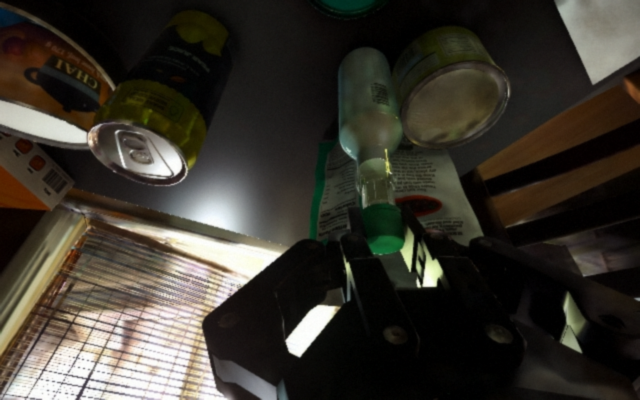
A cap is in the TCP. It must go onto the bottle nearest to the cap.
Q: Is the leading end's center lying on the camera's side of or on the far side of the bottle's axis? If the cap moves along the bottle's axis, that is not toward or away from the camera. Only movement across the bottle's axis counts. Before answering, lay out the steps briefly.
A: Leading end at (379, 215), bottle at (379, 208)
Gap along the axis ≈ 9.1 mm
Pushed straight on, it lands at (378, 202)
Its miss has a component of 6.3 px towards the camera
Scale that way ≈ 0.92 px/mm
Offset = 6.3 / 0.92 = 6.8 mm
Final answer: Camera's side

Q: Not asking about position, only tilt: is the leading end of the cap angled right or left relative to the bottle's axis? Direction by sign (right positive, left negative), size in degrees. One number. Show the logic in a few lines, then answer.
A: Leading end at (379, 215)
10 mm back along its center line: (381, 229)
If it were straight, that would be at (381, 229)
The difference has a component of 0.1 px right
At about 1.8 px/mm, that's 0.1 / 1.8 = 0.1 mm
Its tail end leans asin(0.1 / 10) = 1° that way, so its leading end points left
Final answer: -1

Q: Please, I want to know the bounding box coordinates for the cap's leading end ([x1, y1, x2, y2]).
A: [359, 203, 401, 225]

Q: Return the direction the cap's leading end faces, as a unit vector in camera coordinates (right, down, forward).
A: [0.02, -0.81, 0.59]
